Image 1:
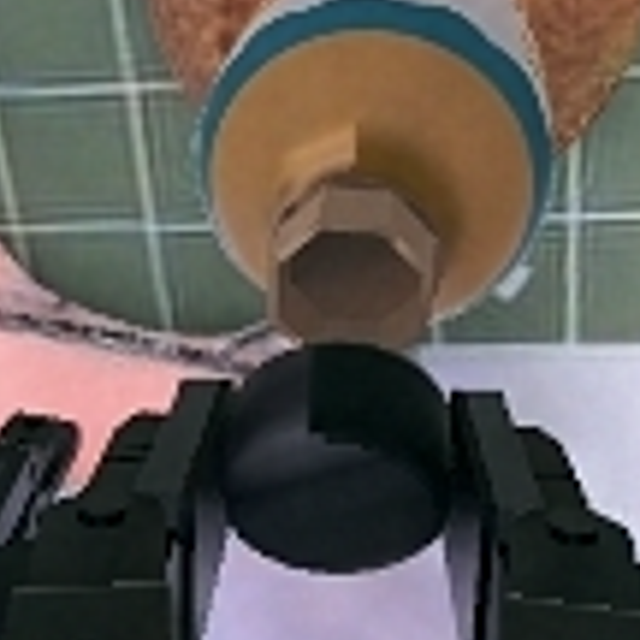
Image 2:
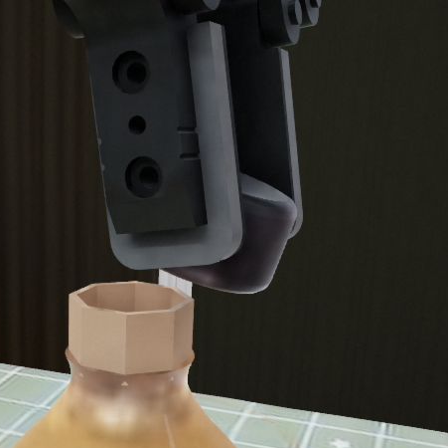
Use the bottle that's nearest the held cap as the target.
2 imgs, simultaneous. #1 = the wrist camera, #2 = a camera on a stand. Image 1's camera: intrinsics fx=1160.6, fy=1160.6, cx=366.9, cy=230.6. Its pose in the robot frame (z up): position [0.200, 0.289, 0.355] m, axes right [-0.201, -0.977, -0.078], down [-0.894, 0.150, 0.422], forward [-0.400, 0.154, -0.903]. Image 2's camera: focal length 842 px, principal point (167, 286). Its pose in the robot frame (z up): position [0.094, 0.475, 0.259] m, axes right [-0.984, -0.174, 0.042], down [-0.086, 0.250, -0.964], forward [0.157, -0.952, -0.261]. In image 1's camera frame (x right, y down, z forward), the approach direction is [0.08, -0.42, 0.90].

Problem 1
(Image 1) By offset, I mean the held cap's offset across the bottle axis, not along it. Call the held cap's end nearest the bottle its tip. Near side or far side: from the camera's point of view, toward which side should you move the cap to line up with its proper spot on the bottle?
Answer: Near side
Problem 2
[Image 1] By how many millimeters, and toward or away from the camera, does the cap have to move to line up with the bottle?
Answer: 12.6 mm toward the camera.
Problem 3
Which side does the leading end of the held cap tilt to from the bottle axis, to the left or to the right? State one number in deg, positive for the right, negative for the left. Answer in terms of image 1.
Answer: -7
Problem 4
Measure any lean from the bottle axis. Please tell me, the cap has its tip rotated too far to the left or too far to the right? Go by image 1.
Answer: Too far to the left.
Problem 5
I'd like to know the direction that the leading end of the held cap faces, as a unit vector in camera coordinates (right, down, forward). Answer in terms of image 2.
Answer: [-0.32, 0.91, 0.28]
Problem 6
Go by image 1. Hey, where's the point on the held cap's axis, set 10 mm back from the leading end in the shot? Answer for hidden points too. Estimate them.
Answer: (338, 466)
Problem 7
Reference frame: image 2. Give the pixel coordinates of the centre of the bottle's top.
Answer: (131, 296)
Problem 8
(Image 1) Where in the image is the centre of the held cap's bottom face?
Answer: (340, 408)
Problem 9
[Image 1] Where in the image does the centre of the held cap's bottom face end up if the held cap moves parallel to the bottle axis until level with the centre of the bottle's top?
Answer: (345, 375)
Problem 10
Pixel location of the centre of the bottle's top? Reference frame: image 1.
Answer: (348, 297)
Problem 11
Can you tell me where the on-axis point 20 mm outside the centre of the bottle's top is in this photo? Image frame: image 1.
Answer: (332, 374)
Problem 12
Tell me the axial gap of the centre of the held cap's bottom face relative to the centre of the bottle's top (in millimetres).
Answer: 8.4
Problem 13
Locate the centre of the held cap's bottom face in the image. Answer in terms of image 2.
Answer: (193, 263)
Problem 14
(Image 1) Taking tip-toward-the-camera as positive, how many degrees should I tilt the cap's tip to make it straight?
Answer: -15 degrees
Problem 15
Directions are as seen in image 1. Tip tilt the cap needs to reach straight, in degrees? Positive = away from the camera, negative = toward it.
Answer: +15°
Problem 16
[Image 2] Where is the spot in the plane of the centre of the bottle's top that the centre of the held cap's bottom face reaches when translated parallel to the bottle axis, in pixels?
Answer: (190, 306)
